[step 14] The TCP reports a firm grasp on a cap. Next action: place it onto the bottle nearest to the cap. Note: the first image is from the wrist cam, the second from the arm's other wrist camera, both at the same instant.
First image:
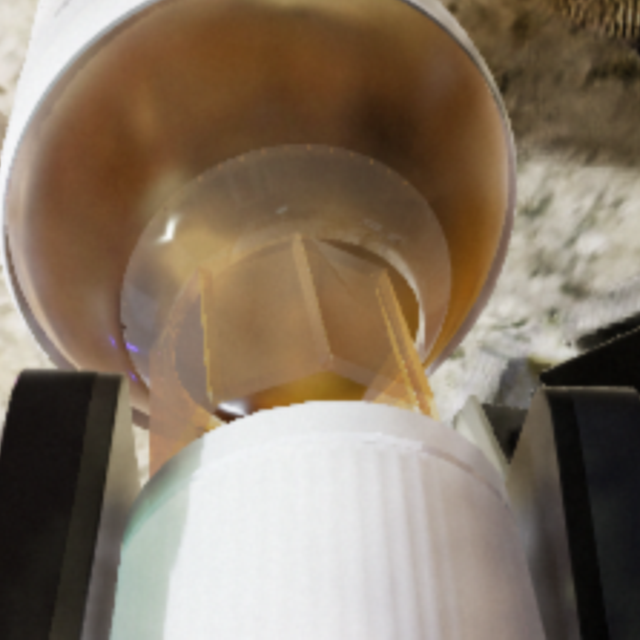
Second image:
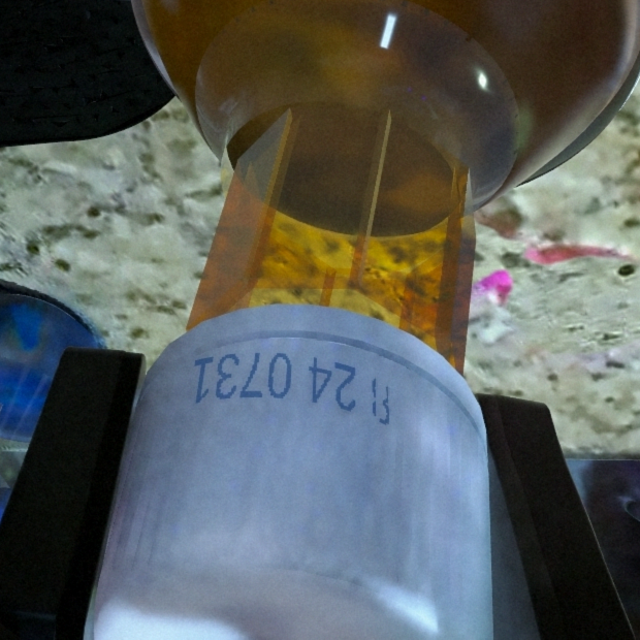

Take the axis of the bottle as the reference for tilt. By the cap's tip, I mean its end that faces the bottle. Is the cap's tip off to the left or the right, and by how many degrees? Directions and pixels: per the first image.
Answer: The right, 5°
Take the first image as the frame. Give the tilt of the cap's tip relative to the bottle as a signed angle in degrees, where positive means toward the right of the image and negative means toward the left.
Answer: +5°
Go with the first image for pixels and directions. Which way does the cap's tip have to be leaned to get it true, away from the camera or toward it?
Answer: Away
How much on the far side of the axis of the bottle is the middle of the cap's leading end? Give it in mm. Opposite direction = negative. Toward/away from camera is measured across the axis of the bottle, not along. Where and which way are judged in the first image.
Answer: -0.1
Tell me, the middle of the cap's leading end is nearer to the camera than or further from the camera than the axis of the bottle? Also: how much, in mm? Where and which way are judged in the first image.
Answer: 0.1 mm nearer
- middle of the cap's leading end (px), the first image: (321, 548)
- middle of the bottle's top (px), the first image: (309, 489)
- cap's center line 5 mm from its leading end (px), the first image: (326, 601)
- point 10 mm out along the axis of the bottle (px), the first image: (326, 572)
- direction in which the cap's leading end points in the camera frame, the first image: [-0.14, -0.56, 0.82]
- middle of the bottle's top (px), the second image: (323, 367)
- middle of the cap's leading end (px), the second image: (309, 435)
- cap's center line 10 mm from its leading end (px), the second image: (297, 528)
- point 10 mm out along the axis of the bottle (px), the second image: (303, 459)
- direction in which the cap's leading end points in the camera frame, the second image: [0.11, -0.62, 0.78]
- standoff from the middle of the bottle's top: 7.4 mm
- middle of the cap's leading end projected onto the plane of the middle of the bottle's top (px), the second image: (323, 368)
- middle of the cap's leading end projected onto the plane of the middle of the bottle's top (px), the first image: (309, 487)
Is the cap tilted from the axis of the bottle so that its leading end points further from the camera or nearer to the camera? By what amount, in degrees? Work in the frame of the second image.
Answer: 9 deg further
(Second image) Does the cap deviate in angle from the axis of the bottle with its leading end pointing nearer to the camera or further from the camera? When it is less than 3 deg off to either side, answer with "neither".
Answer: further
